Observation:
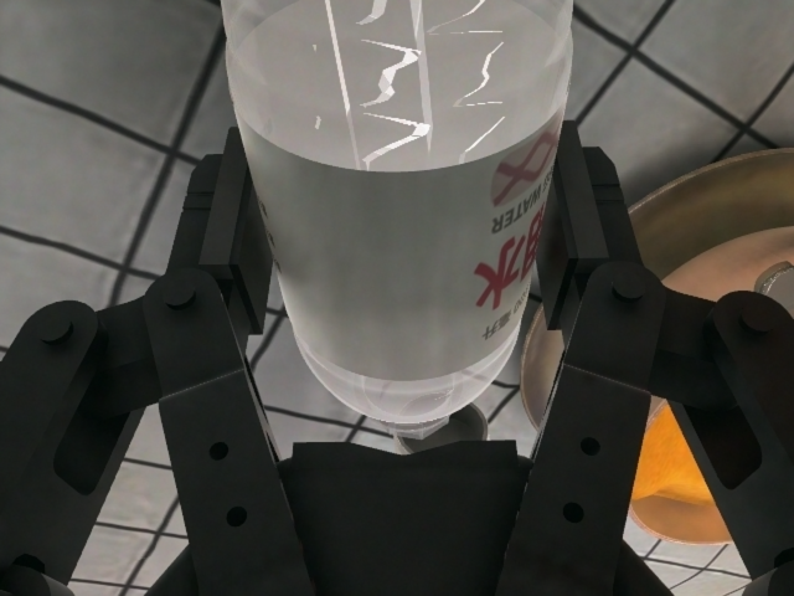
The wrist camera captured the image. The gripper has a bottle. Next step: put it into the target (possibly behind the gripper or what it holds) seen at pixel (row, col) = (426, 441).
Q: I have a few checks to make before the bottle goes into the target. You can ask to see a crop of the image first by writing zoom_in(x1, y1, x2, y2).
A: zoom_in(190, 150, 630, 590)
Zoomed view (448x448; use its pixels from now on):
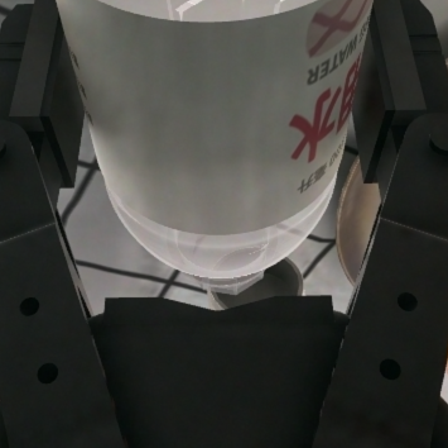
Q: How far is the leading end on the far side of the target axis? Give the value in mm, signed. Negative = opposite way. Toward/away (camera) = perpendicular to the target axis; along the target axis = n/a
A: -0.7
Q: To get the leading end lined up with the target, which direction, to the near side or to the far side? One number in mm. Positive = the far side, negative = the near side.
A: 0.7
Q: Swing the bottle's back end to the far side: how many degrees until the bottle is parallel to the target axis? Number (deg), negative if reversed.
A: 13
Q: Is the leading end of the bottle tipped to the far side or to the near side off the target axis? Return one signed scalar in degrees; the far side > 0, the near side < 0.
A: 13
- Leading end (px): (226, 257)
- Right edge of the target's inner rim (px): (299, 282)
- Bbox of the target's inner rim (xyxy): [214, 250, 298, 316]
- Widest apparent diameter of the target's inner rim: 85 px
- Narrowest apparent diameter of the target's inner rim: 65 px
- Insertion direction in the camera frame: [0.02, 0.78, 0.62]
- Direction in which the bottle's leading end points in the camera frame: [0.03, 0.63, 0.78]
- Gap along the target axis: 11.1 mm
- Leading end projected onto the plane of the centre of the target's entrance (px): (226, 282)
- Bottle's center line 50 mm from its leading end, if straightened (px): (225, 118)
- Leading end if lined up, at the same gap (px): (257, 256)
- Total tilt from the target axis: 13°
